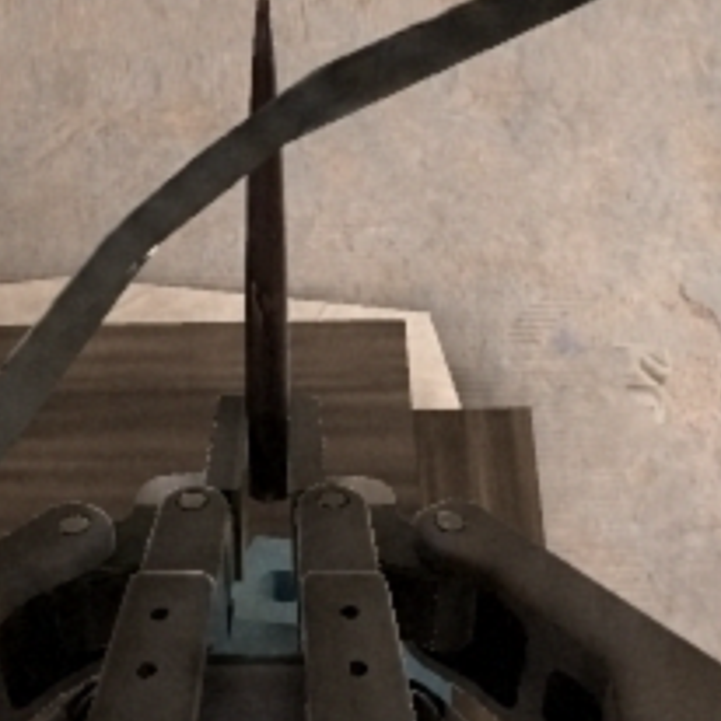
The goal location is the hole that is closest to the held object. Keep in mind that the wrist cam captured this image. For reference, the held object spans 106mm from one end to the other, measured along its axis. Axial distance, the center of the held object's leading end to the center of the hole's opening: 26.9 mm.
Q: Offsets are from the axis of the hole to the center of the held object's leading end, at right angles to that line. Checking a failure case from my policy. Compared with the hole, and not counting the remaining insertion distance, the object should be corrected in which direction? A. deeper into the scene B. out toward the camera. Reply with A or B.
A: A

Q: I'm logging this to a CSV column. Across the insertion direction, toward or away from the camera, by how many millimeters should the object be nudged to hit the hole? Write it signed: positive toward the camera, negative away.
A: -5.1

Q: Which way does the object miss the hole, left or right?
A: left

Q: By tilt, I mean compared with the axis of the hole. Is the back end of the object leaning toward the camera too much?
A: Yes

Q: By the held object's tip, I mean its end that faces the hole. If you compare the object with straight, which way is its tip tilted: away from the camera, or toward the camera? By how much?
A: Away from the camera, 17 degrees

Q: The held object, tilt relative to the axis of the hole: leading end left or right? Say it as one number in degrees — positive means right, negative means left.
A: -1

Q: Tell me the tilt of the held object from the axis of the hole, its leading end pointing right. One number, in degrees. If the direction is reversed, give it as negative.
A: -1
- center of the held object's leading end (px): (269, 488)
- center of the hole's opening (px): (286, 585)
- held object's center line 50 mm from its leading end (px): (267, 289)
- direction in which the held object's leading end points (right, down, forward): [0.01, 0.88, 0.47]
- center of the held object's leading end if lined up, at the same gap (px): (284, 480)
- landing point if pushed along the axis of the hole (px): (271, 596)
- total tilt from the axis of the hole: 17 degrees
